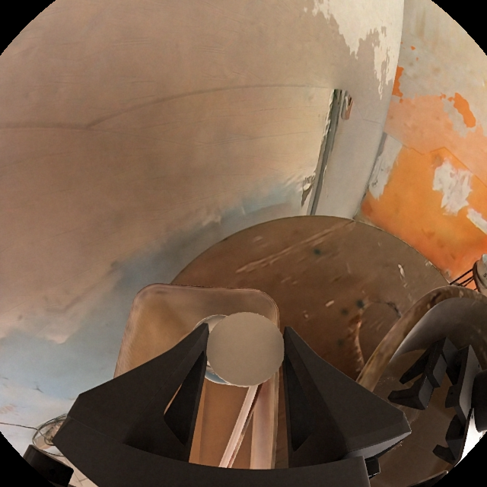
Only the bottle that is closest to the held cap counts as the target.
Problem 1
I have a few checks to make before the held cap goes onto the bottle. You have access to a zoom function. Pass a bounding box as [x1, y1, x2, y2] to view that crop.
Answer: [150, 280, 320, 450]
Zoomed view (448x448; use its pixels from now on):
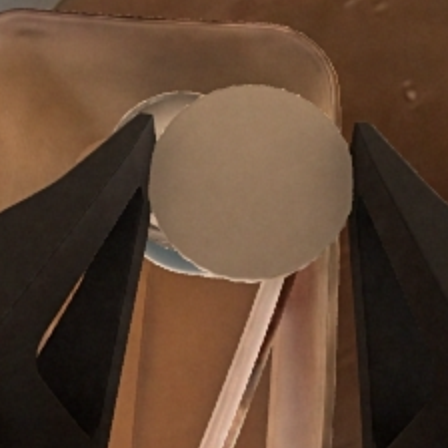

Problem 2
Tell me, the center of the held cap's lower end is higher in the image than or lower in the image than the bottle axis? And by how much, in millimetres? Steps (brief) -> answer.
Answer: Bottom at (251, 191), bottle at (179, 161)
Gap along the axis ≈ 1.0 mm
Pushed straight on, it lands at (251, 192)
Its miss has a component of 30.0 px down in the image
Scale that way ≈ 4.31 px/mm
Offset = 30.0 / 4.31 = 7.0 mm
=> lower, 7.0 mm

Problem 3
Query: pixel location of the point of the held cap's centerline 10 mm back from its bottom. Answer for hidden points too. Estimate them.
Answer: (251, 181)

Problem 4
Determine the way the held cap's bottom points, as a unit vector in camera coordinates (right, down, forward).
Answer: [0.01, 0.65, 0.76]

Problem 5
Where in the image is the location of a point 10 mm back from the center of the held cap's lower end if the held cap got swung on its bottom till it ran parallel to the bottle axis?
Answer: (250, 182)
